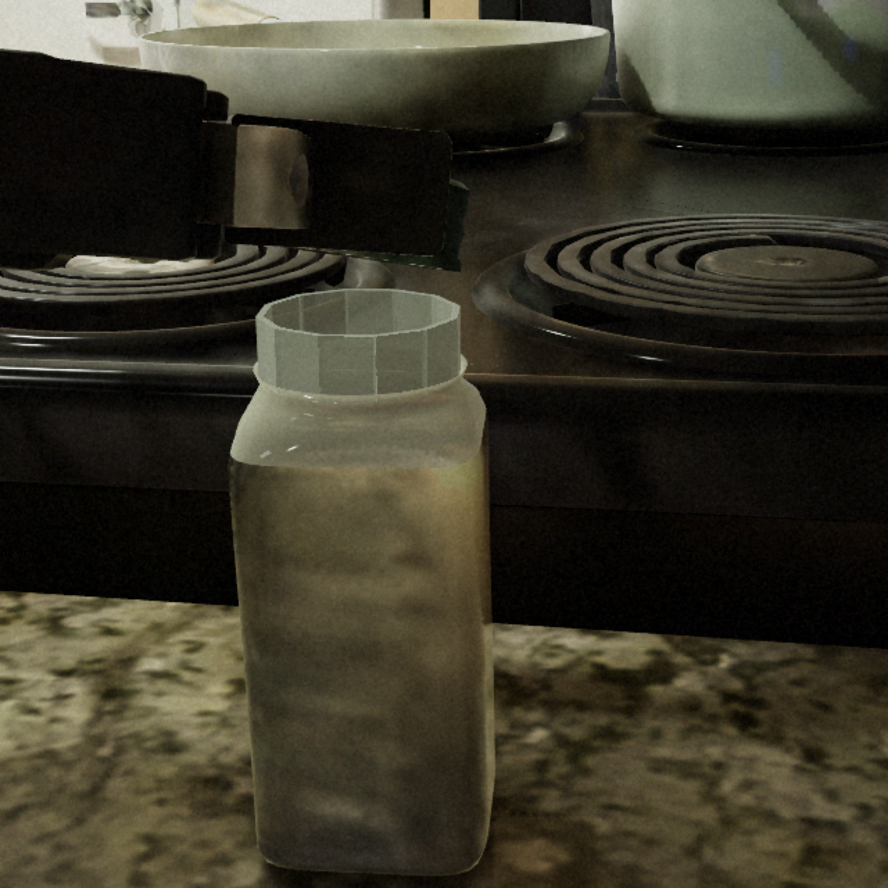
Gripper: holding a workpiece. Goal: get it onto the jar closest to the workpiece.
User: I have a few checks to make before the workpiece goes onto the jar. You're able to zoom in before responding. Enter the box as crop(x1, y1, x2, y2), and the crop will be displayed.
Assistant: crop(170, 80, 540, 450)
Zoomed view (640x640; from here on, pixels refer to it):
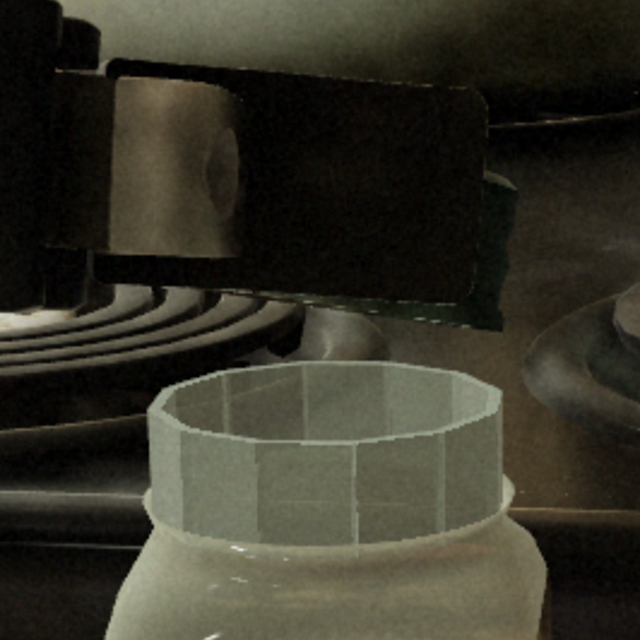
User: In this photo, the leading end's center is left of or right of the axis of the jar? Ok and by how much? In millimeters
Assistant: 3.0 mm left
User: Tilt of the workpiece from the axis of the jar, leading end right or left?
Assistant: left
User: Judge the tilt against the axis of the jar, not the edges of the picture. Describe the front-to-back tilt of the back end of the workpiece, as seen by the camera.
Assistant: Leaning away from the camera
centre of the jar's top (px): (327, 399)
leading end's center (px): (296, 303)
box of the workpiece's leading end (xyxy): [89, 273, 502, 334]
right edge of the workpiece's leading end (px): (502, 334)
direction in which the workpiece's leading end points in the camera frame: [-0.15, 0.98, 0.11]
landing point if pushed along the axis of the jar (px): (299, 401)
